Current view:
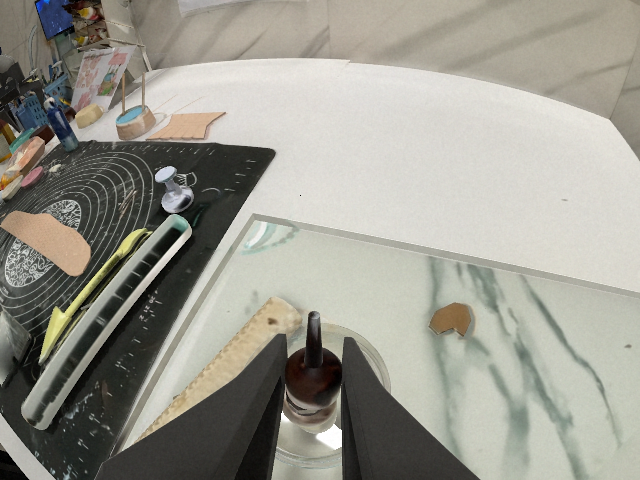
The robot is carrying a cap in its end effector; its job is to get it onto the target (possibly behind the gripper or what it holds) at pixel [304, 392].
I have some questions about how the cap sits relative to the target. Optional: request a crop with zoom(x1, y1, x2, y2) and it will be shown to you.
zoom(230, 290, 380, 440)
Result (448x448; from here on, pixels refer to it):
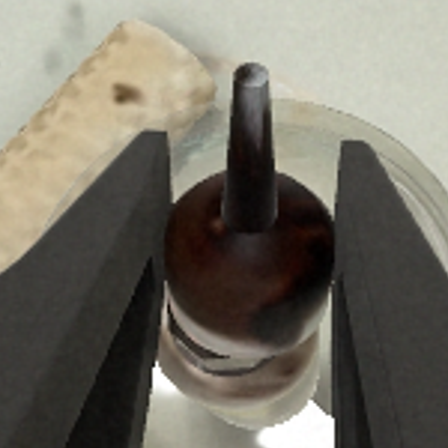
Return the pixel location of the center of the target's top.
(222, 306)
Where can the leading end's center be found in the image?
(248, 293)
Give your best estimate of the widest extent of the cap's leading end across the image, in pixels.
160
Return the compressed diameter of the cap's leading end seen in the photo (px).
133
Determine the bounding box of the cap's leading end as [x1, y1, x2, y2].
[168, 230, 328, 363]
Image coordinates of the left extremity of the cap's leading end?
(168, 290)
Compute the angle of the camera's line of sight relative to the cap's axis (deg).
29
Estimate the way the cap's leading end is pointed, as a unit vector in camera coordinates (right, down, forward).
[-0.02, 0.83, 0.55]
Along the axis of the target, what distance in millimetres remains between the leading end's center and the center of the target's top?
Hard to tell from nearly end-on: about 0 to 14 mm. A look from the side would settle it.
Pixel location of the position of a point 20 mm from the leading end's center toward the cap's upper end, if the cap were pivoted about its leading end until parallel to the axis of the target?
(234, 255)
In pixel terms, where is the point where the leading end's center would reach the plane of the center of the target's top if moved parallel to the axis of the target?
(252, 304)
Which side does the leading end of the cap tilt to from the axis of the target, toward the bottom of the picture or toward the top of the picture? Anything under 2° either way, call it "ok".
down
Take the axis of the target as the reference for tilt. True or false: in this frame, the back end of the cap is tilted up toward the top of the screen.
True
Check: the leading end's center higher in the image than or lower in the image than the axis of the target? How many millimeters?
0 mm
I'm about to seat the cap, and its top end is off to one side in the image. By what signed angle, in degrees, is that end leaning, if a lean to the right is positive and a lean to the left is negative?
4°
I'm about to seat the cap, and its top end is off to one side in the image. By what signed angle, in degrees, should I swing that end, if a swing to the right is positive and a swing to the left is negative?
-4°
